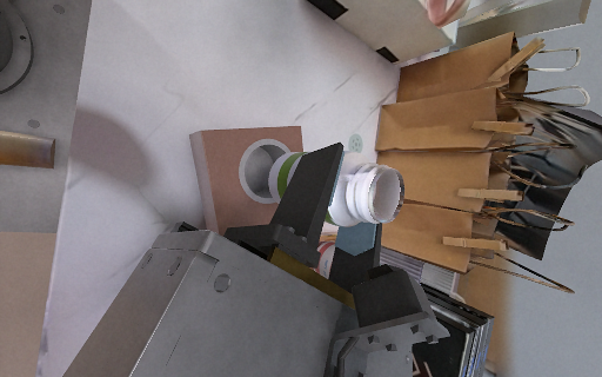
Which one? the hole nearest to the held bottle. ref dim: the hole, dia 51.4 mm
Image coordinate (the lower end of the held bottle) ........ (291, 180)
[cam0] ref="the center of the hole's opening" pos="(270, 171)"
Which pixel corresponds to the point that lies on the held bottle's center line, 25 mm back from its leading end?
(308, 182)

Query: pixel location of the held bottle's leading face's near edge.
(267, 177)

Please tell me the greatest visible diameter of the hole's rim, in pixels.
54

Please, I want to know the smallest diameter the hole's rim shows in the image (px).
47

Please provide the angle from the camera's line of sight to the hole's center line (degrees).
29

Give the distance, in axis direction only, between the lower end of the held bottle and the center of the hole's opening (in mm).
25

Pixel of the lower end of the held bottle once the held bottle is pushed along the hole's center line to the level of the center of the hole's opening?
(276, 177)

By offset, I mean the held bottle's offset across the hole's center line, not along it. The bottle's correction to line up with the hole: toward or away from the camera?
Toward

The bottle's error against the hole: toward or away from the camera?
Away

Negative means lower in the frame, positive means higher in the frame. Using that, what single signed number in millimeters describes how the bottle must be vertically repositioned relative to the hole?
+5 mm

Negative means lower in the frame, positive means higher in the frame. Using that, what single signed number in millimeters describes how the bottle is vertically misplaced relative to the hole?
-5 mm
